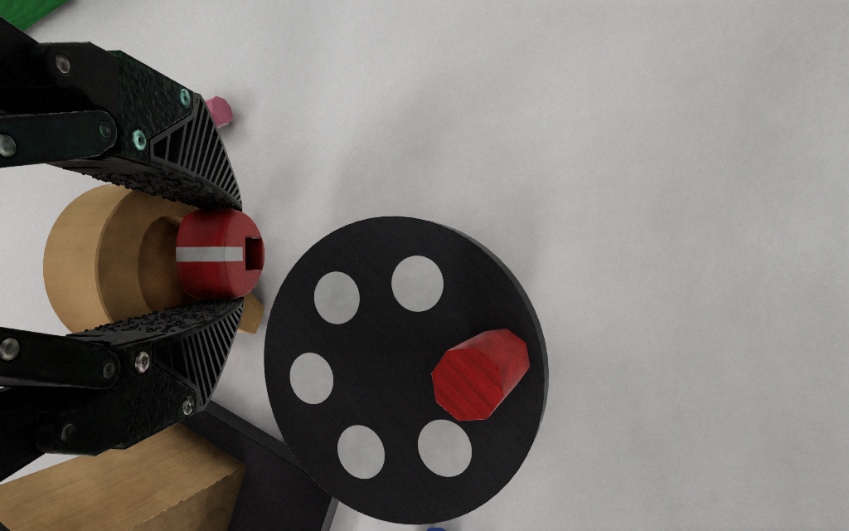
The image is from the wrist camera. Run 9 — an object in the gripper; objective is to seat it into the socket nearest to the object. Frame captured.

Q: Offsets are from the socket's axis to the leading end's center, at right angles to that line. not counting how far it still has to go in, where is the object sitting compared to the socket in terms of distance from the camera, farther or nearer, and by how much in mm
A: farther, 3 mm

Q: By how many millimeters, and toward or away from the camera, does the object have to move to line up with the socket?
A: 3 mm toward the camera.

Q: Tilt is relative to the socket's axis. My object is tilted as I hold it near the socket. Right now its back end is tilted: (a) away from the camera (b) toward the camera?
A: a

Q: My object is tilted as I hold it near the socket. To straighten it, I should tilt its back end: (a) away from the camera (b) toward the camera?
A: b

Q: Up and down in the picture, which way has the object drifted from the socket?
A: Up

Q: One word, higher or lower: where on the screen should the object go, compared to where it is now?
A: lower

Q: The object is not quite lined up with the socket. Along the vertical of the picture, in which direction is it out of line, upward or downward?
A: Upward
